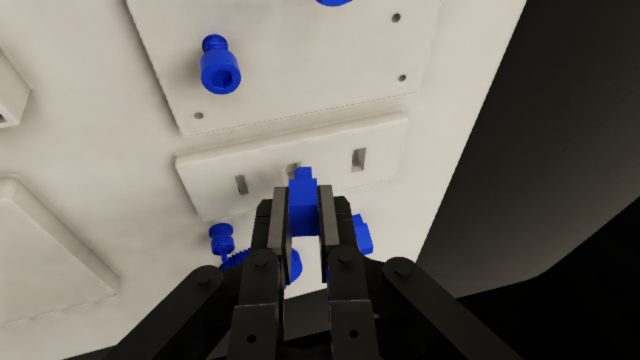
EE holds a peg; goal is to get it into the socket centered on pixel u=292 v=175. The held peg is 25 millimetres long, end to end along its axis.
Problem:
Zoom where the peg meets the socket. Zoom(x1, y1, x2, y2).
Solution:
zoom(230, 80, 400, 250)
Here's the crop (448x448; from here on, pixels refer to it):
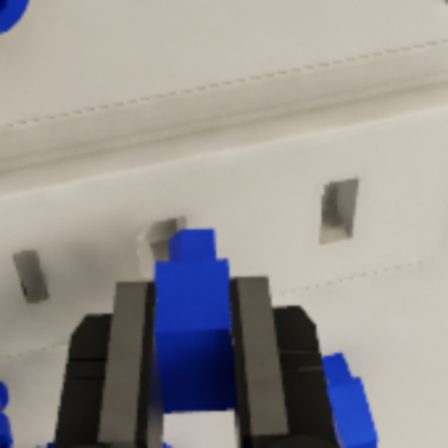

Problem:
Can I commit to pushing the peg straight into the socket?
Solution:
Not yet. Swing the peg's tail end 12° right and 8° away from the camera, pivoting on its leading end. Move the peg 5.0 mm left and 15.5 mm away from the camera. Then guide it straight in.

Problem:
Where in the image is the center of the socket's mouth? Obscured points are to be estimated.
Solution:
(163, 251)

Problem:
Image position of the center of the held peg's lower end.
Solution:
(194, 262)

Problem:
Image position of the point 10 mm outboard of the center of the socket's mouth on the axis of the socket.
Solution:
(175, 289)

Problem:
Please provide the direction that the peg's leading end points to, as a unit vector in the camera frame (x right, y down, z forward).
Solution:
[-0.04, -0.70, 0.71]

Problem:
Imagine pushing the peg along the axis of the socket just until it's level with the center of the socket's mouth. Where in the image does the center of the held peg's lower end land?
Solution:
(172, 195)

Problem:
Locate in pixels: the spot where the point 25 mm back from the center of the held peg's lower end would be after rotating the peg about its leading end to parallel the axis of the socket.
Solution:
(230, 376)
